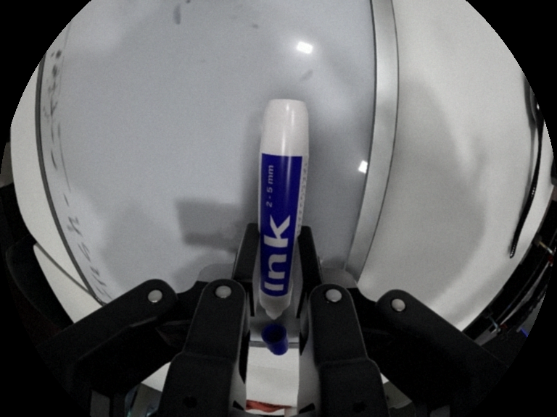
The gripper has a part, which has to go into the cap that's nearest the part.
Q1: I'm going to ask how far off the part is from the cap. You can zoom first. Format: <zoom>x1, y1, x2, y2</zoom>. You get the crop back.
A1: <zoom>220, 260, 320, 360</zoom>
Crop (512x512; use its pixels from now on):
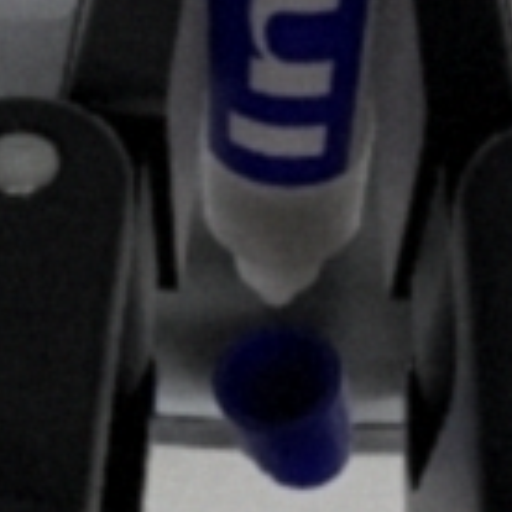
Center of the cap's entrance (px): (276, 377)
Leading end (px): (276, 292)
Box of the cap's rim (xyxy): [224, 334, 330, 422]
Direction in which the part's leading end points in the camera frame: [-0.05, 0.91, 0.42]
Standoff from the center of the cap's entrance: 21.4 mm
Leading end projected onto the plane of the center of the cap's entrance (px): (302, 372)
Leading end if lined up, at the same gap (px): (247, 297)
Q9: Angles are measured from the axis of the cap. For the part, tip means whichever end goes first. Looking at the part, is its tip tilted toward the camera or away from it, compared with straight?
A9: away
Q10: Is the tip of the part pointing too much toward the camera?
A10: No
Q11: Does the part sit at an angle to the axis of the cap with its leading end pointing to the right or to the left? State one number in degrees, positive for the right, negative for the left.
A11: -11
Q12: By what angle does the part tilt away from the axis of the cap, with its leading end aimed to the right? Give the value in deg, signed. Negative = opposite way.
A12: -11
